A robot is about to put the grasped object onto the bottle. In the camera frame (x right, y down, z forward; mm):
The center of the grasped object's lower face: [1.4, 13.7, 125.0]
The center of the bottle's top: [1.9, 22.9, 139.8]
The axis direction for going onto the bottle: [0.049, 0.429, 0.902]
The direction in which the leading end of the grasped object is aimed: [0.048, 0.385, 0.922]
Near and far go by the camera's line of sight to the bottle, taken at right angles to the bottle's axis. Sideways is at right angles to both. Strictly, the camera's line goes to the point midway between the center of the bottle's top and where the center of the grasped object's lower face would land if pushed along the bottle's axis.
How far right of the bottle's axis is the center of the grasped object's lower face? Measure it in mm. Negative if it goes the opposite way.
0.6

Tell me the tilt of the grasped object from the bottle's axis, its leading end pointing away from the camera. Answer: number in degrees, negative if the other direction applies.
3

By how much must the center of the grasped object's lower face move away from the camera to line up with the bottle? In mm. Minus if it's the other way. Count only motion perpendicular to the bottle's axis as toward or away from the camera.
-1.9
